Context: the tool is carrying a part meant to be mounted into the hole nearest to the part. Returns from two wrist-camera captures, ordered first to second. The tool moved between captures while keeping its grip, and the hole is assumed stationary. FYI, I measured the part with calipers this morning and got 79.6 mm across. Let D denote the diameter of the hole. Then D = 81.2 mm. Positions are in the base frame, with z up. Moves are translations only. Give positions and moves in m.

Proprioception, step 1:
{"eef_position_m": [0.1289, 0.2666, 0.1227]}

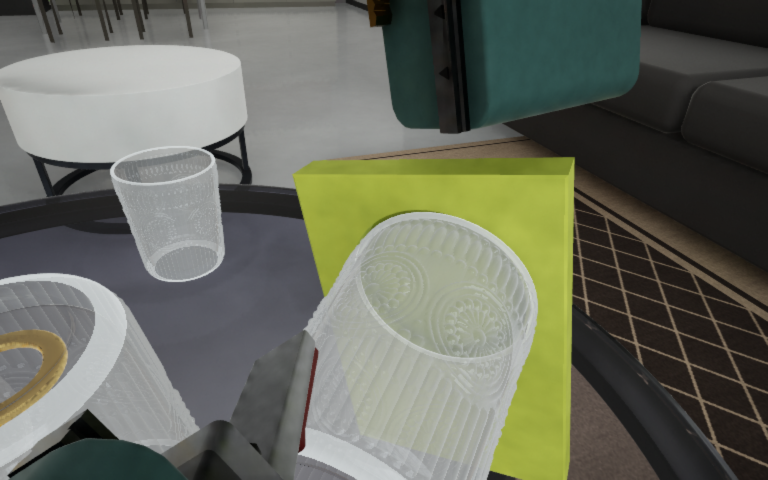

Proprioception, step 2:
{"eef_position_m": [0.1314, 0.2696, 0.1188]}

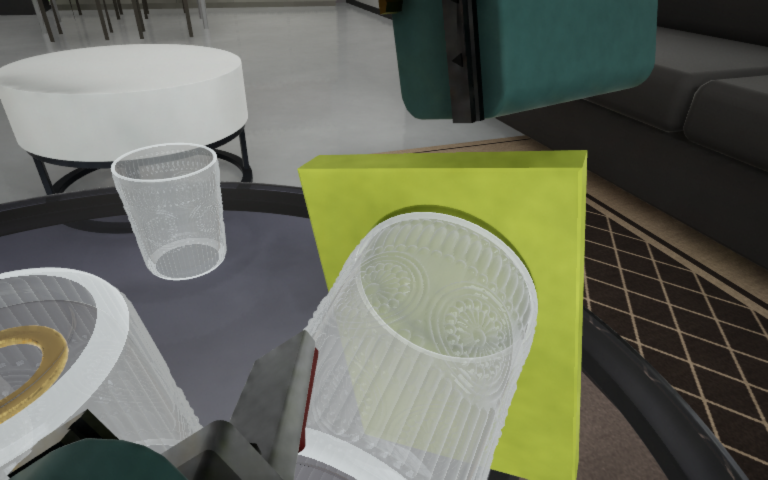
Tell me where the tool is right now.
[0.1314, 0.2696, 0.1188]
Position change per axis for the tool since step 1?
[0.0025, 0.0030, -0.0039]
